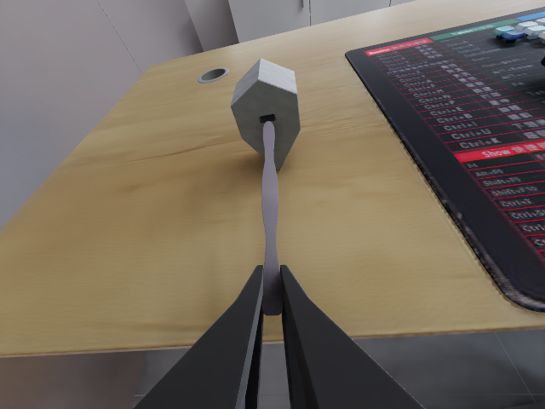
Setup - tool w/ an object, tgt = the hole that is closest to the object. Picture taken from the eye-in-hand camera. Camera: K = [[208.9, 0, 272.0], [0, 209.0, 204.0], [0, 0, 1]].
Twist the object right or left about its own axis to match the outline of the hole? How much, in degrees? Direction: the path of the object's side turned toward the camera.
9 degrees left
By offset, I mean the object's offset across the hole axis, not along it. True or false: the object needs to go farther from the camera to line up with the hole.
True
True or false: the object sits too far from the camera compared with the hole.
False
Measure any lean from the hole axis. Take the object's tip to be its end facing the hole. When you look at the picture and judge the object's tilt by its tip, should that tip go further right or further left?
The tip should go further right.
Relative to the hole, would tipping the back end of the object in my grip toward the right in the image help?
No
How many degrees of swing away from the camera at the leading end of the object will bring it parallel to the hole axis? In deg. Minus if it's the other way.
11
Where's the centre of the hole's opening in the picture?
[267, 118]
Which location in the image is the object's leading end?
[268, 121]
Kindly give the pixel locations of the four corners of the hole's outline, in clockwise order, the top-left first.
[258, 116], [274, 113], [275, 120], [260, 123]
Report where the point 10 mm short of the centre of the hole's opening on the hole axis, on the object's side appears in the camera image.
[266, 125]
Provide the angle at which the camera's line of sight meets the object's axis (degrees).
42
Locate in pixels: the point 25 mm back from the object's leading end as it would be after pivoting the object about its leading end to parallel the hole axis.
[267, 143]
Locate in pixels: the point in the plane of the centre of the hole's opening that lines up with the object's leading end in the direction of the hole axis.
[268, 107]
